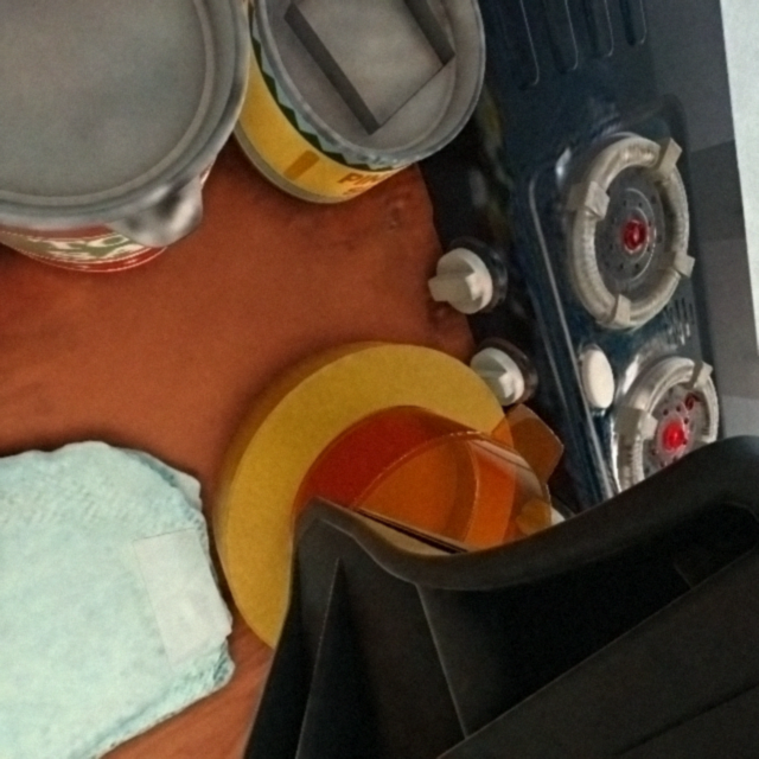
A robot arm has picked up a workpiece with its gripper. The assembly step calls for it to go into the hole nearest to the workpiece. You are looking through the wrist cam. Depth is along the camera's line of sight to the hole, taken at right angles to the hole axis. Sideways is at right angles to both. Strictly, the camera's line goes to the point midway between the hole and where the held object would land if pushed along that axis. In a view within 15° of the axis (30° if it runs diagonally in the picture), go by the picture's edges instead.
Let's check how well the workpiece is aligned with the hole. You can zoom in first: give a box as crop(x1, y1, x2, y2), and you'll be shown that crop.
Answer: crop(130, 280, 520, 670)
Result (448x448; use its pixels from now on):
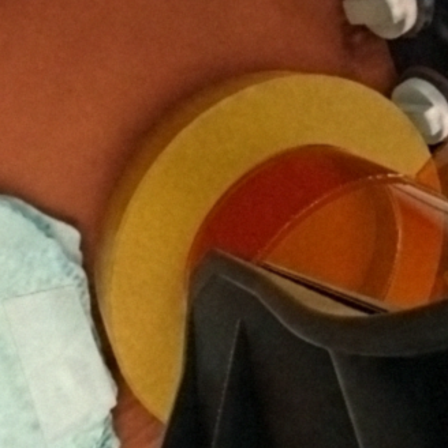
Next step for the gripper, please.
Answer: Tilt the workpiece's back end 5° toward the top of the picture, pivoting on its leading end. Shift the workpiece 8 mm away from the viewer. Then push it straight in.
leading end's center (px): (303, 264)
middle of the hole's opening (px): (305, 263)
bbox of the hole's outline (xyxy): [186, 144, 399, 381]
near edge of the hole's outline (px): (219, 197)
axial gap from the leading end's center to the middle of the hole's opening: 9 mm
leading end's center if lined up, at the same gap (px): (318, 274)
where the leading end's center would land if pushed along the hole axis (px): (290, 254)
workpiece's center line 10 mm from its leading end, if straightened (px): (318, 276)
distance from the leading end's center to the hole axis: 8 mm
